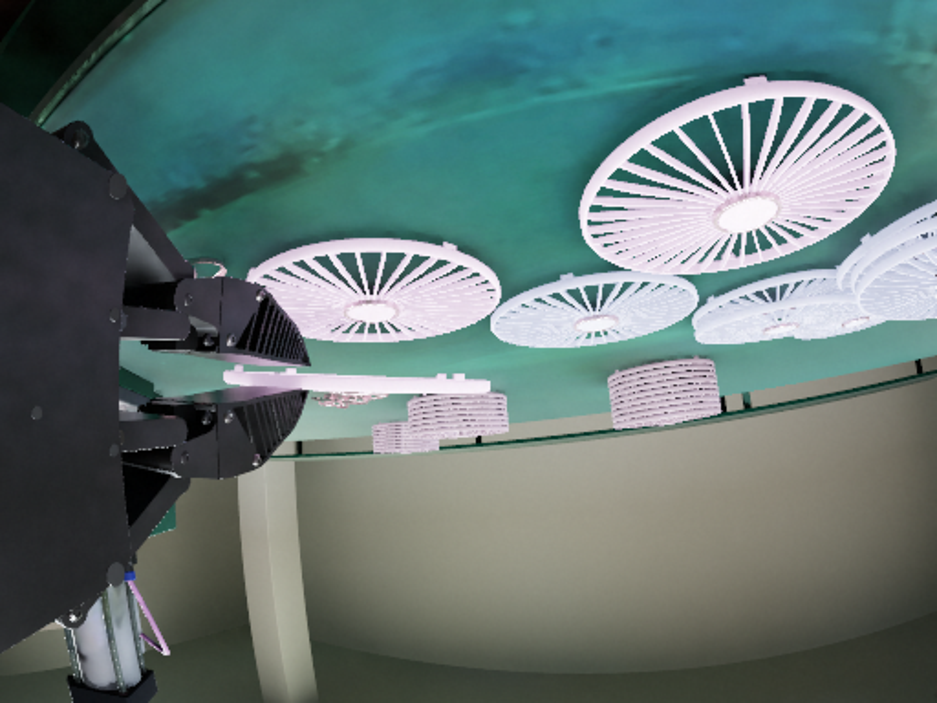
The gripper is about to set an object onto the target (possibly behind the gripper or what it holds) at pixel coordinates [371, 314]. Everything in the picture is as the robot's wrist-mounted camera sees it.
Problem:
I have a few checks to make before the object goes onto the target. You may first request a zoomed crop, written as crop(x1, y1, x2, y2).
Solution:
crop(140, 210, 460, 530)
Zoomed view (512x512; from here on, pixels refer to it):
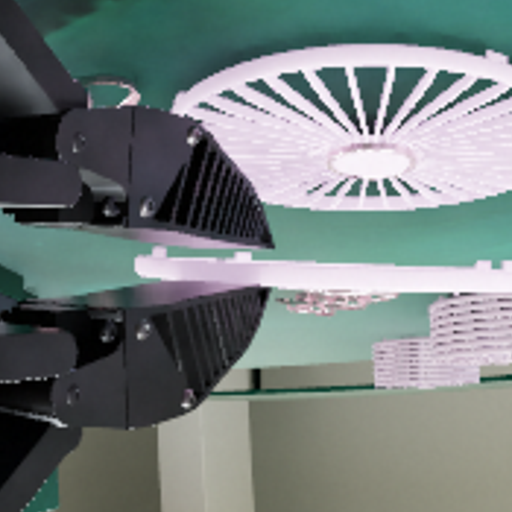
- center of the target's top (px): (371, 166)
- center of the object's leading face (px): (349, 256)
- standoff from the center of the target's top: 30.6 mm
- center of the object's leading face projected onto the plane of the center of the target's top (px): (348, 169)
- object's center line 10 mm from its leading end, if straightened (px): (349, 285)
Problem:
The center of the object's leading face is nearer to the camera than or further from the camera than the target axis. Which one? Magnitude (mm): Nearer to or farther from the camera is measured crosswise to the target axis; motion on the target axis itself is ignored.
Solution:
Hard to tell from this view: somewhere between 0.0 mm and 14.0 mm further. I'd look again from closer, or from another side.
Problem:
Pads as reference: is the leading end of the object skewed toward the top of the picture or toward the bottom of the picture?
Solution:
up
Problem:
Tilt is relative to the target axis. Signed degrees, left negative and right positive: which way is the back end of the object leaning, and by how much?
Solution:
-3°
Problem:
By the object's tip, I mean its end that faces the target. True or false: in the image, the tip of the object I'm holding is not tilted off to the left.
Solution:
True
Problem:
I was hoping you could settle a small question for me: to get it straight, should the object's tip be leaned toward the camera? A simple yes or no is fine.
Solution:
No
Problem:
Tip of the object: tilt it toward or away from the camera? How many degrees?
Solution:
Away, 12°
